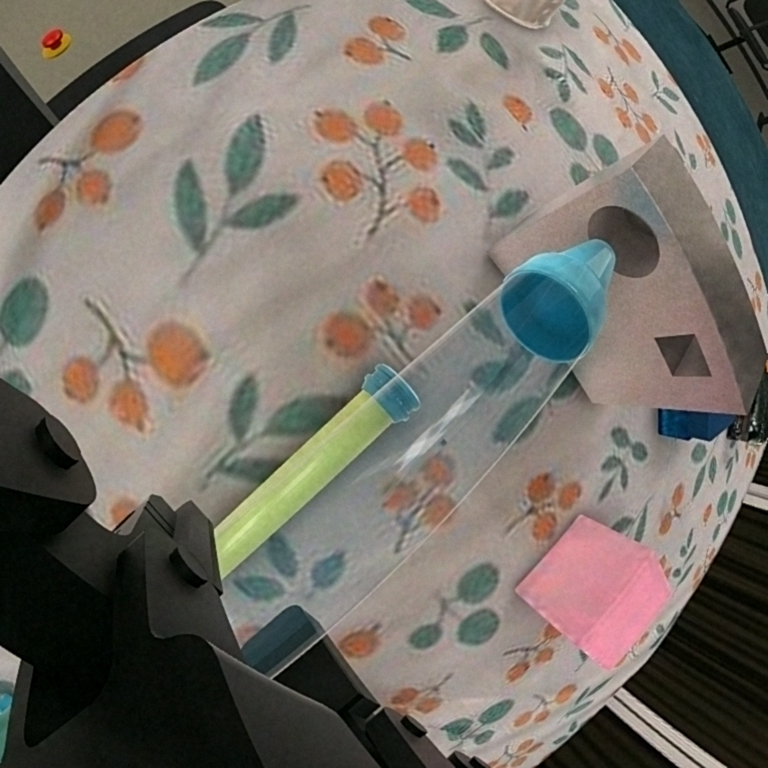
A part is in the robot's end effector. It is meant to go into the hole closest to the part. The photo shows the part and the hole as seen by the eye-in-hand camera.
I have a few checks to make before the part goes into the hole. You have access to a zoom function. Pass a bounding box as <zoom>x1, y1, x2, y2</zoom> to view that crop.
<zoom>400, 110, 740, 450</zoom>
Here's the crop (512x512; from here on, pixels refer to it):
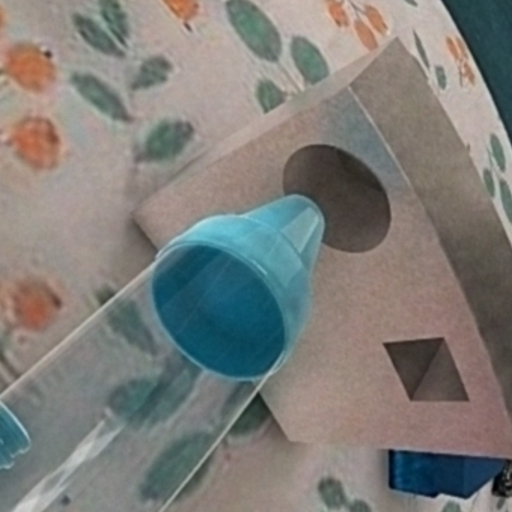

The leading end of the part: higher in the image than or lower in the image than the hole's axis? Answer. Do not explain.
higher

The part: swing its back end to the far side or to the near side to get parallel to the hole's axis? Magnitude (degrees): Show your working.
If it were straight, the part would be seen about 45° from end-on
It's seen about 33° from end-on
Its back end leans 45 - 33 = 12° to the near side, so its leading end points to the far side
So: far side, 12 degrees

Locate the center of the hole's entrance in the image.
[335, 200]

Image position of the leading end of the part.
[301, 217]

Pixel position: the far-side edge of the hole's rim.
[308, 231]

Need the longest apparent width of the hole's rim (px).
126 px

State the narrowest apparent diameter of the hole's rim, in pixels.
88 px

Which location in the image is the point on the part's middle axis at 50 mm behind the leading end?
[204, 326]

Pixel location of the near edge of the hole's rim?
[365, 164]

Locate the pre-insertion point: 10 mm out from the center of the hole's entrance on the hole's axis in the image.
[318, 220]

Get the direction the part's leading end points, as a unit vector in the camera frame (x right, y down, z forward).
[0.71, -0.61, 0.36]

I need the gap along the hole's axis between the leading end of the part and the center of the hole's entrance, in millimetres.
13.4 mm

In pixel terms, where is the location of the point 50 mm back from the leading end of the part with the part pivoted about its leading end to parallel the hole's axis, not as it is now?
[182, 349]

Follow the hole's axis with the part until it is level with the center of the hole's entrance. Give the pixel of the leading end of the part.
[324, 191]

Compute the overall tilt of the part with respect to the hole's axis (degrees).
12 degrees
